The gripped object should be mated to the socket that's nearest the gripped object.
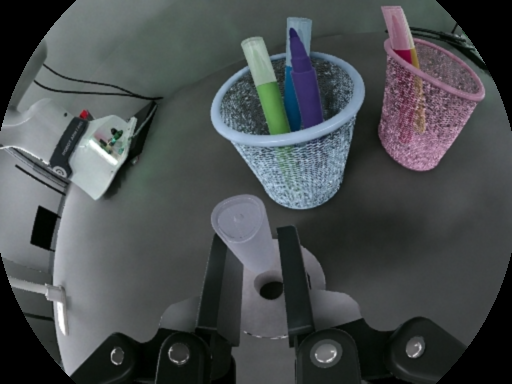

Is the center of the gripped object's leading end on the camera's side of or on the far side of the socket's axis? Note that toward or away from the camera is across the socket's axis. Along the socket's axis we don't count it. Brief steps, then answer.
Leading end at (258, 256), socket at (270, 284)
Gap along the axis ≈ 27.4 mm
Pushed straight in, it lands at (266, 277)
Its miss has a component of 7.9 px away from the camera
Scale that way ≈ 1.65 px/mm
Offset = 7.9 / 1.65 = 4.8 mm
Answer: far side
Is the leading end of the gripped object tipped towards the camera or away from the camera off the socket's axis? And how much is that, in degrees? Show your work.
If it were straight, the gripped object would be seen about 28° from end-on
It's seen about 21° from end-on
Its back end leans 28 - 21 = 7° towards the camera, so its leading end points away from the camera
Answer: 7° away
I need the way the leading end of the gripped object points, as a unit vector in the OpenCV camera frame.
[0.17, 0.62, 0.77]
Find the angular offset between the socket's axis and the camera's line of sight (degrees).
19
